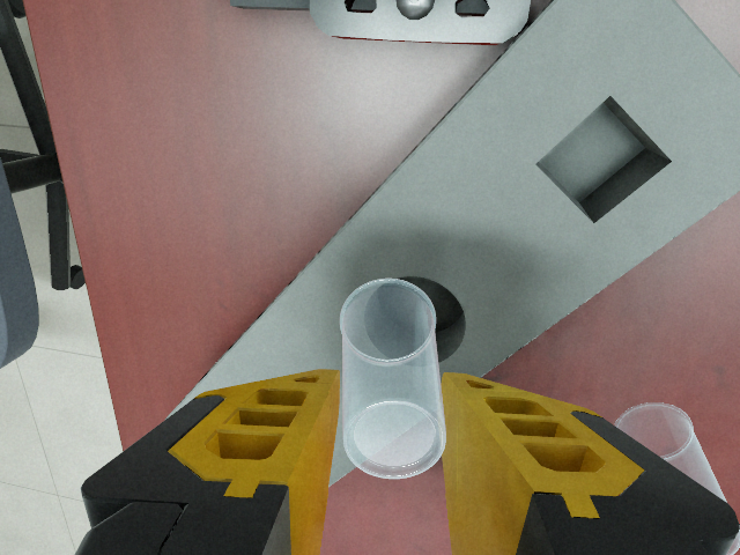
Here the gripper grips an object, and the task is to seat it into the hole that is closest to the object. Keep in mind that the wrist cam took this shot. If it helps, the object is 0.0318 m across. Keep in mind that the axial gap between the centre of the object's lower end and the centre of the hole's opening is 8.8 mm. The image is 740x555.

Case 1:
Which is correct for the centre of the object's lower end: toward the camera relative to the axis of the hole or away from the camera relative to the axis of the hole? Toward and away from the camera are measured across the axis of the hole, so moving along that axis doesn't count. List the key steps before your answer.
Leading end at [387, 321], hole at [413, 323]
Gap along the axis ≈ 8.8 mm
Pushed straight in, it lands at [392, 309]
Its miss has a component of 6.8 px toward the camera
Scale that way ≈ 2.51 px/mm
Offset = 6.8 / 2.51 = 2.7 mm
Answer: toward

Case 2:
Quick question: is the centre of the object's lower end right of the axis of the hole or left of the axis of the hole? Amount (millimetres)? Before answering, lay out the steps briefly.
Leading end at [387, 321], hole at [413, 323]
Gap along the axis ≈ 8.8 mm
Pushed straight in, it lands at [392, 309]
Its miss has a component of 24.8 px left
Scale that way ≈ 2.89 px/mm
Offset = 24.8 / 2.89 = 8.6 mm
Answer: left, 8.6 mm

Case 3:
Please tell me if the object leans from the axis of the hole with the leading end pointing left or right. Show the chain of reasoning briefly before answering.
Leading end at [387, 321]
50 mm back along its center line: [393, 425]
If it were straight, that would be at [350, 421]
The difference has a component of 42.3 px right
At about 4.23 px/mm, that's 42.3 / 4.23 = 10.0 mm
Its tail end leans asin(10.0 / 50) = 12° that way, so its leading end points left
Answer: left

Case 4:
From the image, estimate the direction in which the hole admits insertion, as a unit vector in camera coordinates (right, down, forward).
[0.21, -0.40, 0.89]

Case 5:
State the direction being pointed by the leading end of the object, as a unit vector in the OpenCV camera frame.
[0.01, -0.41, 0.91]

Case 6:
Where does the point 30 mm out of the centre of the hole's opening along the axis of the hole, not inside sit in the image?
[400, 372]
